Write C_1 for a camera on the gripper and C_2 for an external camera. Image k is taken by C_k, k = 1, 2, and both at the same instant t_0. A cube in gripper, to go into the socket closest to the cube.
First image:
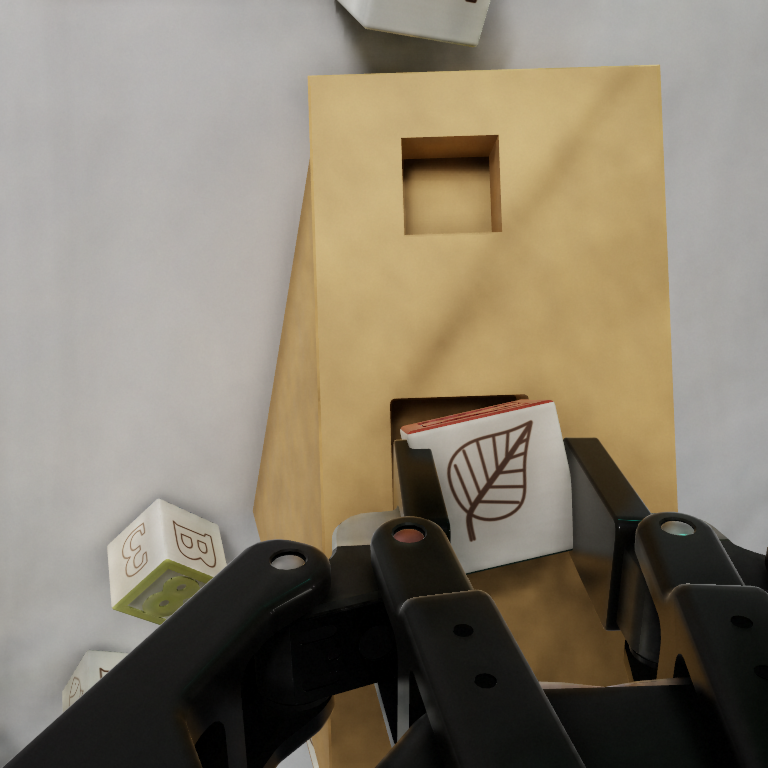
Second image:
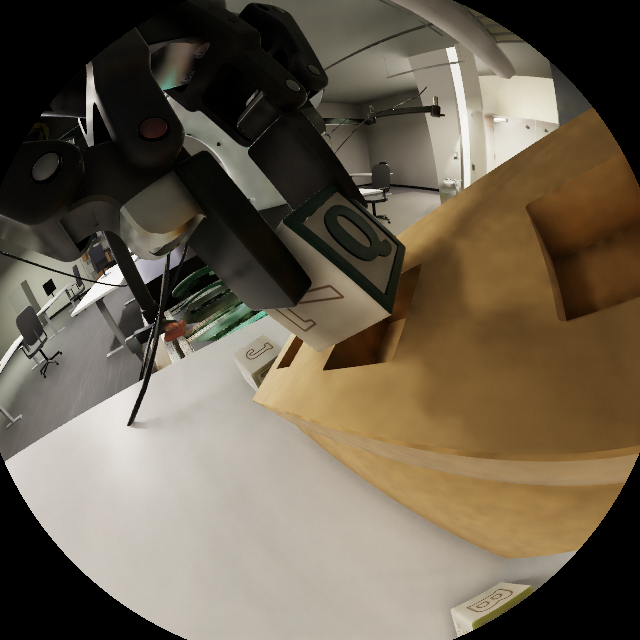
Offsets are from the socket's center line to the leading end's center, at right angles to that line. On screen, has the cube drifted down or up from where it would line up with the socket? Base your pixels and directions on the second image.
Up
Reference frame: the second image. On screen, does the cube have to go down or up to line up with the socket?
Down
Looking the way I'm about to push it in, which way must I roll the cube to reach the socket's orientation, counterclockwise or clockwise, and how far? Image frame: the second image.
Clockwise, 11°.
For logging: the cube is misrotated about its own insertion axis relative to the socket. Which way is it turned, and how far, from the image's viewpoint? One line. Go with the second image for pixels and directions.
counterclockwise 11 degrees
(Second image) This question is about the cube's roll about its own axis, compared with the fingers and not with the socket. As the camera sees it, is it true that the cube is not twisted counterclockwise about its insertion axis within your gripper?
No
